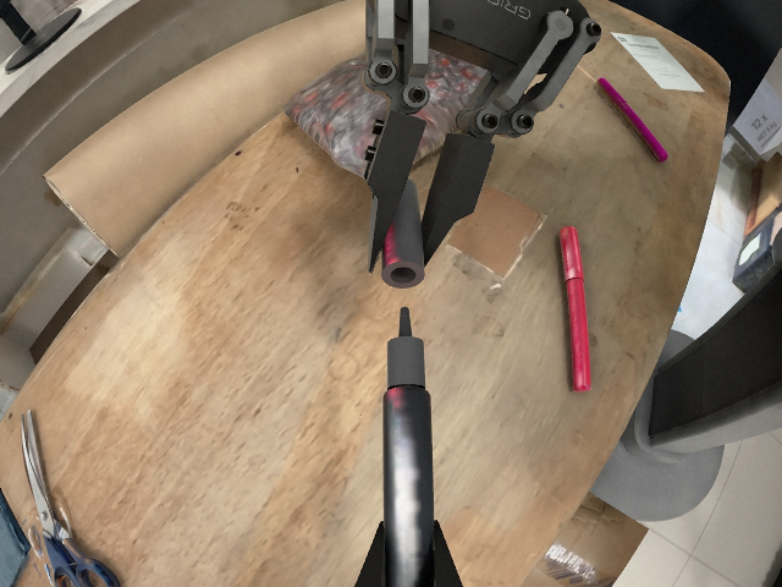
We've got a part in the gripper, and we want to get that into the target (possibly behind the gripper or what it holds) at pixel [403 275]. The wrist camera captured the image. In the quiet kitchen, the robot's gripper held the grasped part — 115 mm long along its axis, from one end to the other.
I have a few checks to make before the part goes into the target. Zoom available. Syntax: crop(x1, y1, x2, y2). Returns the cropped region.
crop(320, 210, 490, 380)
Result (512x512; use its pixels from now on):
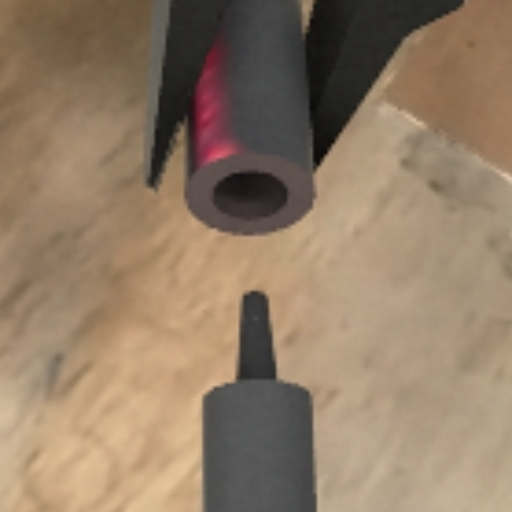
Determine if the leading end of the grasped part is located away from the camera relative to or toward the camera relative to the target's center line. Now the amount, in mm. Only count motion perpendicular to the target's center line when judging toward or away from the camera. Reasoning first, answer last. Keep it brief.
Leading end at (254, 295), target at (250, 195)
Gap along the axis ≈ 14.0 mm
Pushed straight in, it lands at (251, 195)
Its miss has a component of 0.2 px toward the camera
Scale that way ≈ 5.39 px/mm
Offset = 0.2 / 5.39 = 0.0 mm
Answer: 0.0 mm
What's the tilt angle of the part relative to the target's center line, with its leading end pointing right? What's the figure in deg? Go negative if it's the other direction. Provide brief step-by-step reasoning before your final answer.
Leading end at (254, 295)
20 mm back along its center line: (258, 469)
If it were straight, that would be at (258, 459)
The difference has a component of 0.0 px left
At about 9.84 px/mm, that's 0.0 / 9.84 = 0.0 mm
Its rear end leans asin(0.0 / 20) = 0° that way
Answer: 0
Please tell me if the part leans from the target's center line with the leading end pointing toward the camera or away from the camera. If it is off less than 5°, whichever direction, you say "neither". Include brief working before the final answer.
If it were straight, the part would be seen about 56° from end-on
It's seen about 63° from end-on
Its rear end leans 63 - 56 = 7° away from the camera, so its leading end points toward the camera
Answer: Toward
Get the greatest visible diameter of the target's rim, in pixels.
77
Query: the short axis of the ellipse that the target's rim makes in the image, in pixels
48
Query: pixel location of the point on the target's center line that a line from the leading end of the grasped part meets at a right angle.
(252, 295)
